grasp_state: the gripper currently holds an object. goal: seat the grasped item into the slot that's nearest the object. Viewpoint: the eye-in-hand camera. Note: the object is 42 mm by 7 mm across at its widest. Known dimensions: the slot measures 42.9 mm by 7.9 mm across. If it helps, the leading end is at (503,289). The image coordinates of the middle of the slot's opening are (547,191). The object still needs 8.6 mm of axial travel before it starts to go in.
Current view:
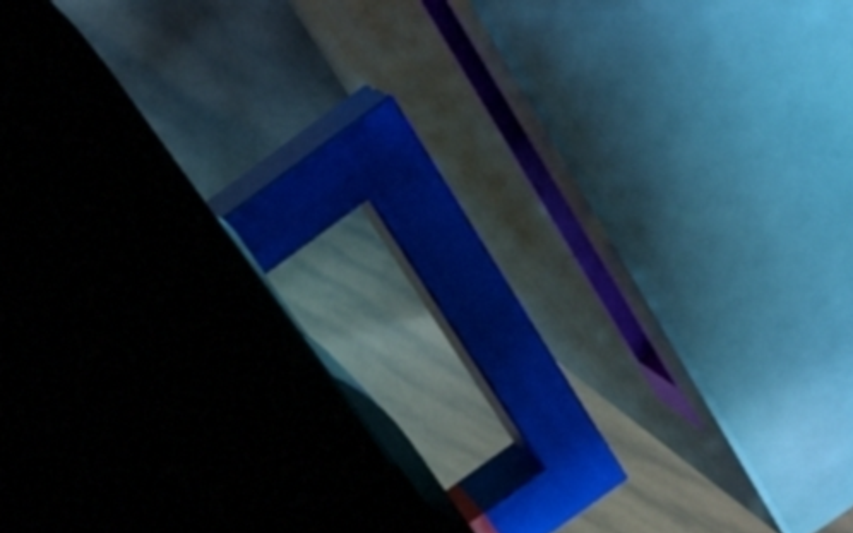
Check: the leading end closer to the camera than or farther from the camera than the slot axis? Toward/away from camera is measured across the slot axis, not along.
closer
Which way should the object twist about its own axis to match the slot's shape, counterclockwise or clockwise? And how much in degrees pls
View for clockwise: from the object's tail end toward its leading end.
counterclockwise, 2°
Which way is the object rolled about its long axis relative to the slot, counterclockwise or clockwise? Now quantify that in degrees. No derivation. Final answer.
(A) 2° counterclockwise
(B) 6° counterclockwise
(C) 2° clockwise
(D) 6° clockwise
C
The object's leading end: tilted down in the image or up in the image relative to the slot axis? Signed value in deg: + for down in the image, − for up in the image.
0
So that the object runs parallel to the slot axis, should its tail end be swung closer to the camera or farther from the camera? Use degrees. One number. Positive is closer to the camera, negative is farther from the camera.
-1
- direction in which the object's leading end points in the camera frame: [0.81, -0.59, -0.05]
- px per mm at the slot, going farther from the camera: 2.4
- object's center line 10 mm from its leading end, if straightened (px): (408,357)
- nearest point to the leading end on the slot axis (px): (467,249)
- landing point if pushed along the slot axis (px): (586,230)
